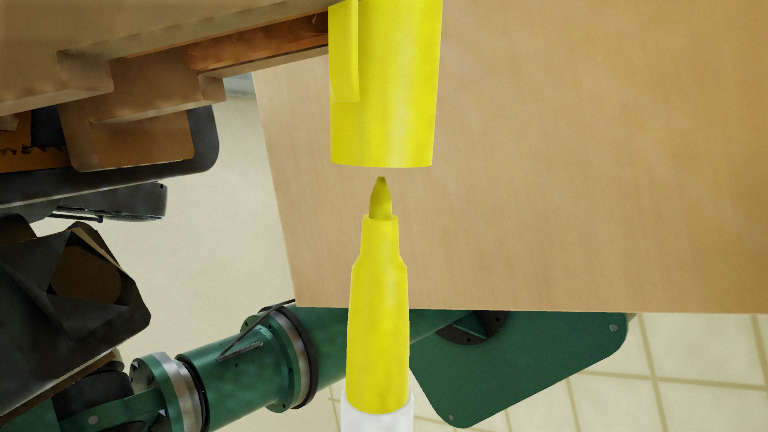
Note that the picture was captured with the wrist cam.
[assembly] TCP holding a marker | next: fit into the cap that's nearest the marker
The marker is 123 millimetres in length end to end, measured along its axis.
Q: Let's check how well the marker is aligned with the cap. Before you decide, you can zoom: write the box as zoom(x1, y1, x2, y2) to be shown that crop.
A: zoom(230, 100, 500, 370)
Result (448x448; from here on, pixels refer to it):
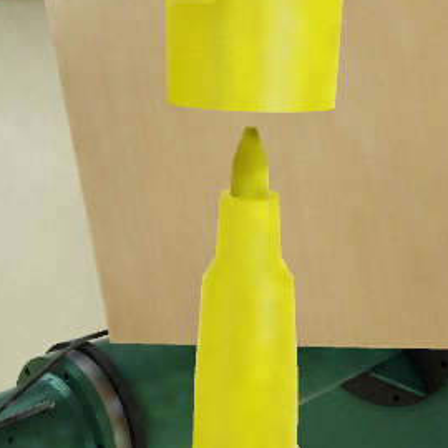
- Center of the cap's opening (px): (250, 103)
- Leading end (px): (250, 127)
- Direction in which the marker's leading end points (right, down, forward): [0.02, -0.97, -0.26]
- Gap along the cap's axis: 2.5 mm
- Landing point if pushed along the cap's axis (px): (251, 98)
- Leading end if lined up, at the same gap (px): (249, 136)

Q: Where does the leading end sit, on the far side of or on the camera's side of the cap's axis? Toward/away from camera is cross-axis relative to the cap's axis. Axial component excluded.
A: Far side

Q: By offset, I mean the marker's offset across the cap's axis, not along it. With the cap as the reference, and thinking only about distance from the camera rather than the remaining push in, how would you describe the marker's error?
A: Further from the camera than the target

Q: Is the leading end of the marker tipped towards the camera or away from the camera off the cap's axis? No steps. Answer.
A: Towards

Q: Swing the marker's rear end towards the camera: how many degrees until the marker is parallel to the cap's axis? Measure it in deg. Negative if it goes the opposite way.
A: 4
